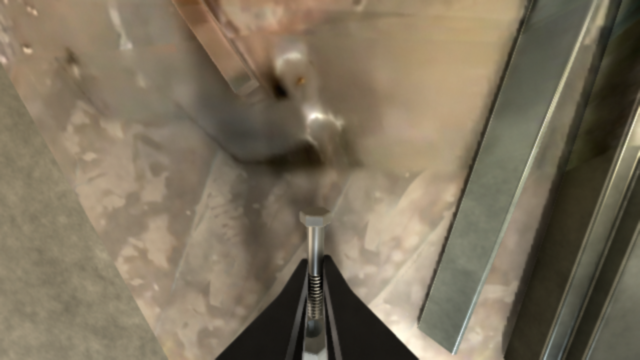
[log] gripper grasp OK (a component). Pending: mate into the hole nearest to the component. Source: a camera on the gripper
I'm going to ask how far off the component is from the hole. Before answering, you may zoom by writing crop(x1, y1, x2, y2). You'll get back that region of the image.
crop(280, 260, 380, 360)
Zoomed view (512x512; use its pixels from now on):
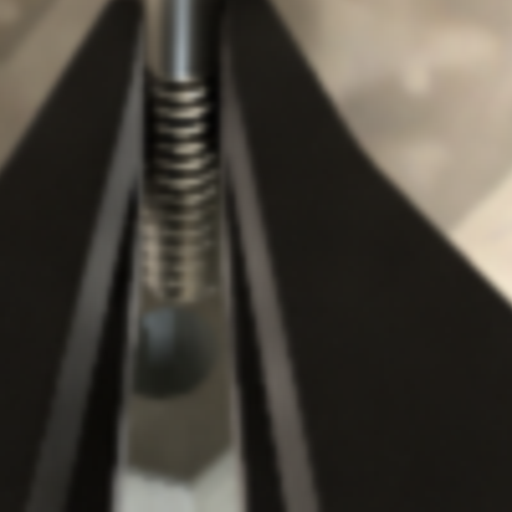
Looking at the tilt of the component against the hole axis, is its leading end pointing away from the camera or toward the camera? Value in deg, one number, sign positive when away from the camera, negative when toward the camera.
1
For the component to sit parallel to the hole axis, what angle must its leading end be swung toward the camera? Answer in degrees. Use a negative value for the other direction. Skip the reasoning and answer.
1
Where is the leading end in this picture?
[182, 275]
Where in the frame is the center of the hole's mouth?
[165, 351]
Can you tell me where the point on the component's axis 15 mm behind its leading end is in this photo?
[182, 139]
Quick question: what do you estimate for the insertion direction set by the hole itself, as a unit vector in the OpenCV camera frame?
[0.09, 0.98, 0.19]
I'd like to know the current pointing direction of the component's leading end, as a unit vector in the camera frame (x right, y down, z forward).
[0.00, 0.98, 0.19]
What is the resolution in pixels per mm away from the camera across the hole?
8.4
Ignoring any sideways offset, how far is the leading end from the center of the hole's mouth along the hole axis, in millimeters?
8.3 mm
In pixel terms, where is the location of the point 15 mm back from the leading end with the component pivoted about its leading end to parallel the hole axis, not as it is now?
[168, 139]
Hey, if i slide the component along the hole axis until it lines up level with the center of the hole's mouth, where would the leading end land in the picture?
[190, 347]
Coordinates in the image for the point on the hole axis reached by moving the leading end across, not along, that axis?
[157, 279]
